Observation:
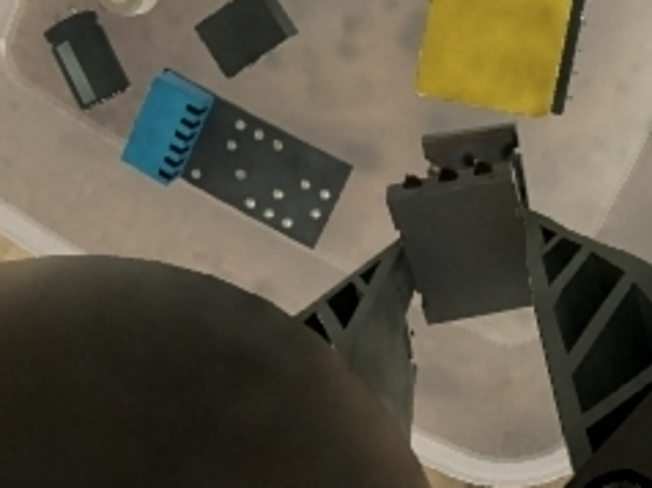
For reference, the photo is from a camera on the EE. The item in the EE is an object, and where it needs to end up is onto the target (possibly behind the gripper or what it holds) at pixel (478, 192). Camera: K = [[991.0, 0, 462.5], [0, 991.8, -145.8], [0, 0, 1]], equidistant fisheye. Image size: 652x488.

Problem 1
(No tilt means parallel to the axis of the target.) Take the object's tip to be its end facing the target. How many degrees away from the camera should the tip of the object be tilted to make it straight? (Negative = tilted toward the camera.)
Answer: 14°
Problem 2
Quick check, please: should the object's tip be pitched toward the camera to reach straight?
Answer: No
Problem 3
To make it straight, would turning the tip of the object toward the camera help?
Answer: No
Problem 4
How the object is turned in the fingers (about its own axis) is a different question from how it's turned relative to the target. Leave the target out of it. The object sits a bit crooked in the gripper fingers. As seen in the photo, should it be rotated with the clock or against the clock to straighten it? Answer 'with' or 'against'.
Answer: against
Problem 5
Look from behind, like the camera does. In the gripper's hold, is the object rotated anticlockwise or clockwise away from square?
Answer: It's rotated clockwise by 2 degrees.
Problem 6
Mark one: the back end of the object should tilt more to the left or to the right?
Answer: left
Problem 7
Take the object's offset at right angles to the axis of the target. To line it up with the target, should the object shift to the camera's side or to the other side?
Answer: the other side
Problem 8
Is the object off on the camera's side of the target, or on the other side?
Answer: the camera's side
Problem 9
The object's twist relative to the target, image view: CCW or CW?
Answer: CCW
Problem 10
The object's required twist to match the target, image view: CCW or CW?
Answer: CW
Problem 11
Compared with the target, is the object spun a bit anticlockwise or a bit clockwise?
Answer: anticlockwise
